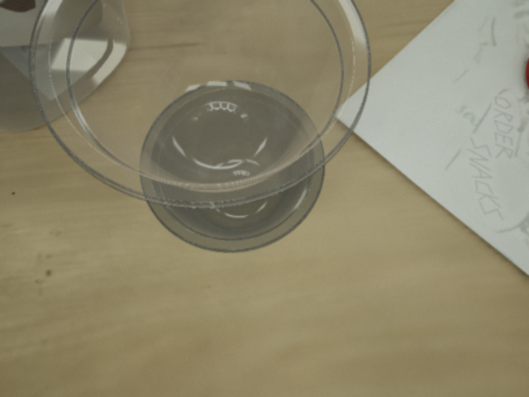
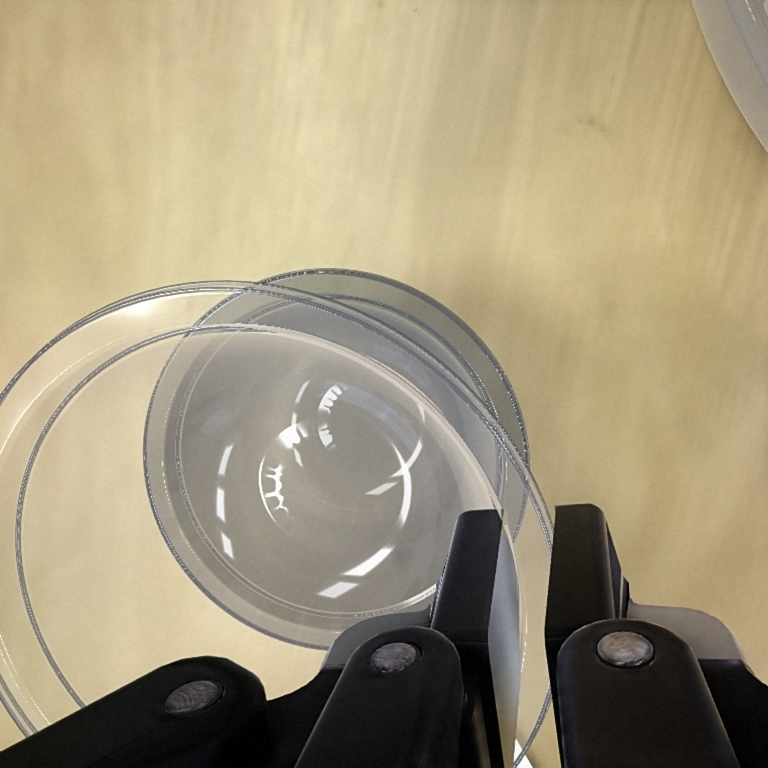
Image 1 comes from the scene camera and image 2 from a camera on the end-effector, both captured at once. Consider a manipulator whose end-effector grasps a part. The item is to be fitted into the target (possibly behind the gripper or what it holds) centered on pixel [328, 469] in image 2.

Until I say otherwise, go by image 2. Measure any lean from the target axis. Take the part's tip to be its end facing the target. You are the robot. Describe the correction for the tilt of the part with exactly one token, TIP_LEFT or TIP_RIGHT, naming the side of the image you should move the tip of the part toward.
TIP_LEFT

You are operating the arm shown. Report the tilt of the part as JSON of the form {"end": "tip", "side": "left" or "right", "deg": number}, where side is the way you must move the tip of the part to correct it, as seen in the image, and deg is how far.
{"end": "tip", "side": "left", "deg": 3}

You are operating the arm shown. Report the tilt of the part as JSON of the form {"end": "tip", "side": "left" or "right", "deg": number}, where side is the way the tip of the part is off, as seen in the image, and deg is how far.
{"end": "tip", "side": "right", "deg": 3}

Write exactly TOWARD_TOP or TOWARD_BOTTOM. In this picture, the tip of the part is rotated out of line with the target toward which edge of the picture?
TOWARD_TOP

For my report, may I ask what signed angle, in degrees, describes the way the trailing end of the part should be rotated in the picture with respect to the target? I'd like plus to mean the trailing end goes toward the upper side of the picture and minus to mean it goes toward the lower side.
+3°

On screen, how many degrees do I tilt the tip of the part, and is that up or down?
3°, down

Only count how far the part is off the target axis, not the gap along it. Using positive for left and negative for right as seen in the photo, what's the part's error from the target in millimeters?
-4 mm

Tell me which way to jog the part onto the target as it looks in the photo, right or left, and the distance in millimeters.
Left, 4 millimeters

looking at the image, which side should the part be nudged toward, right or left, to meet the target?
left

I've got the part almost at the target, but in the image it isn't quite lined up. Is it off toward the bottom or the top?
top

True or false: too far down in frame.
False
